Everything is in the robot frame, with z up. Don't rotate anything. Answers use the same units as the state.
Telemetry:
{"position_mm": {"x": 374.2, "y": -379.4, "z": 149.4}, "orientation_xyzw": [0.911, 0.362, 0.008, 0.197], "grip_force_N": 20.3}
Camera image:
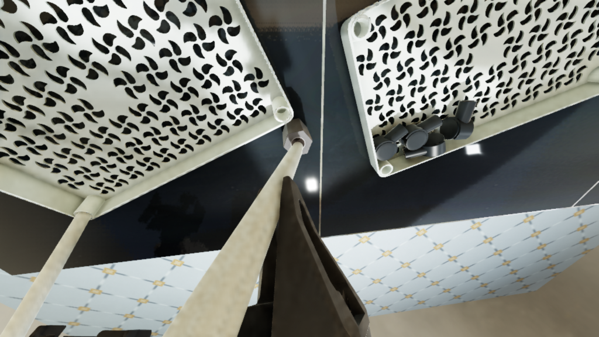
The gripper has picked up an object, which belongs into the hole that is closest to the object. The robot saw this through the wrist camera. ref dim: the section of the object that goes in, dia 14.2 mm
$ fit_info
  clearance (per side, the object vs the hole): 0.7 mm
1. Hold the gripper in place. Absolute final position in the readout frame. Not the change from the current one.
{"x": 374.2, "y": -379.4, "z": 149.4}
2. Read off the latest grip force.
20.3 N
